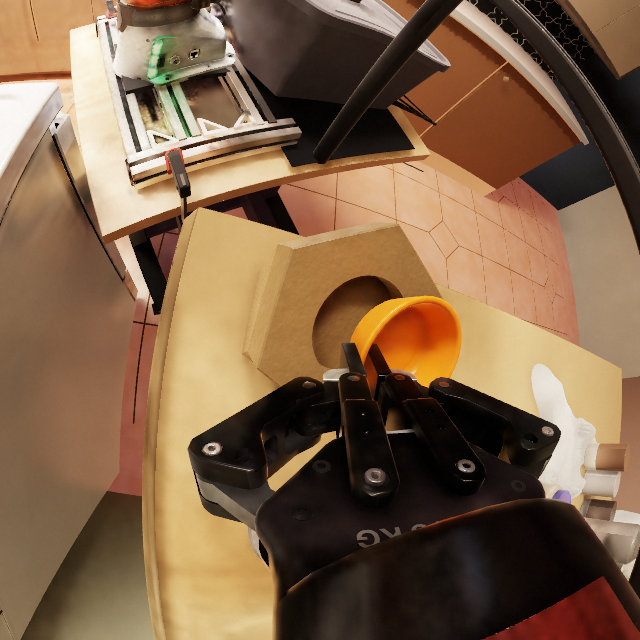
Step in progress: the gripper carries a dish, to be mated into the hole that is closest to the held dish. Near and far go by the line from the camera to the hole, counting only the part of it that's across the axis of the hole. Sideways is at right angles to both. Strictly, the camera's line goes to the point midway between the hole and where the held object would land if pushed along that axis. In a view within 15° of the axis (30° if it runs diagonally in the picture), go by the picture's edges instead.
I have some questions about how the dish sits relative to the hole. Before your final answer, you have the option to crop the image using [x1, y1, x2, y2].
[240, 210, 470, 440]
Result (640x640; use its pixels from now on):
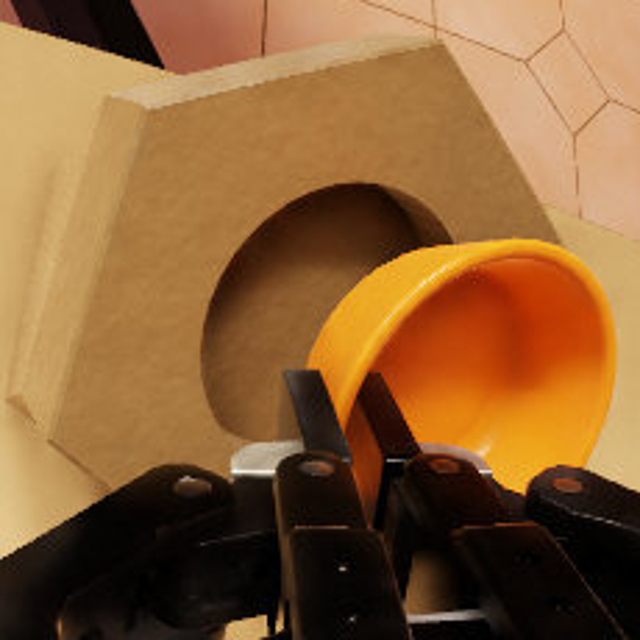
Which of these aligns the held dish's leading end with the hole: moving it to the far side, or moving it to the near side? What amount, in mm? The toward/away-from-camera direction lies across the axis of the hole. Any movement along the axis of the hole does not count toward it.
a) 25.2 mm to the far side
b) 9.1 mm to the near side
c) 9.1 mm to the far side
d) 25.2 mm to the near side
b
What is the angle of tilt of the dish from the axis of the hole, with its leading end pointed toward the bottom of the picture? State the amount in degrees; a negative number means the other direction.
-0.8
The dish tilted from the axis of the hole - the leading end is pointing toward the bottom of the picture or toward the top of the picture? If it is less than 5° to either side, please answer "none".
none
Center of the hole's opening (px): (344, 335)
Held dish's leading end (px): (413, 374)
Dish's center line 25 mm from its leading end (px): (481, 420)
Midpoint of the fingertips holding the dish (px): (328, 410)
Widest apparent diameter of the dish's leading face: 262 px
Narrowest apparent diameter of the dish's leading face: 191 px
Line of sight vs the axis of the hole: 37.4°
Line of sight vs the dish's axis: 43.1°
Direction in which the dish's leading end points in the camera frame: [-0.40, -0.32, 0.86]
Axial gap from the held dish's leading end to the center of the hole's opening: 18.1 mm
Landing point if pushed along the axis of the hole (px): (371, 347)
